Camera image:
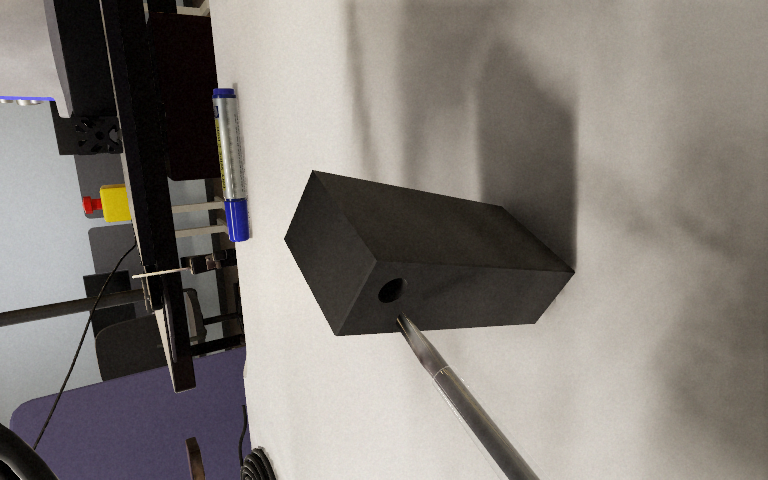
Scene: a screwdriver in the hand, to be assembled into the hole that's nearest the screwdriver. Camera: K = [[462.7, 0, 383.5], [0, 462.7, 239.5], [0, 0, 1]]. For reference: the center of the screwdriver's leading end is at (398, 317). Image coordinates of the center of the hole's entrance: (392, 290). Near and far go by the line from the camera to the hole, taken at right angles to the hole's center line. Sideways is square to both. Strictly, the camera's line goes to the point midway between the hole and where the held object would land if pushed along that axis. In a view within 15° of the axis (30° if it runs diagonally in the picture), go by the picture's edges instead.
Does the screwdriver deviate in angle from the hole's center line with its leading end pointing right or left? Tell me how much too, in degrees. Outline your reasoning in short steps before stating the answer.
Leading end at (398, 317)
20 mm back along its center line: (466, 404)
If it were straight, that would be at (460, 409)
The difference has a component of 7.3 px right
At about 6.46 px/mm, that's 7.3 / 6.46 = 1.1 mm
Its tail end leans asin(1.1 / 20) = 3° that way, so its leading end points left
Answer: 3° left

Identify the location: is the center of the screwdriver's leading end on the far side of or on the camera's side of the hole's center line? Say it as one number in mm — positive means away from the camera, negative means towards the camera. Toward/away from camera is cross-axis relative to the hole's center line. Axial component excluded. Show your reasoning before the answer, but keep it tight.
Leading end at (398, 317), hole at (392, 290)
Gap along the axis ≈ 2.3 mm
Pushed straight in, it lands at (393, 309)
Its miss has a component of 15.1 px away from the camera
Scale that way ≈ 3.09 px/mm
Offset = 15.1 / 3.09 = 4.9 mm
Answer: 4.9

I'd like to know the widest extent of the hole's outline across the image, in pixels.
33

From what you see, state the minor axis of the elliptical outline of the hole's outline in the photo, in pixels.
19

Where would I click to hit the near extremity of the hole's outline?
(387, 282)

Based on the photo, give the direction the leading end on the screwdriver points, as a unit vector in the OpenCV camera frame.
[-0.50, -0.57, 0.65]

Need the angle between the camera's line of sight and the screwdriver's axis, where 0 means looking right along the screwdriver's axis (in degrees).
58

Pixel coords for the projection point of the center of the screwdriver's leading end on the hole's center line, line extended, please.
(399, 299)

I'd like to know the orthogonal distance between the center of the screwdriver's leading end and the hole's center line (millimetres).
5.2
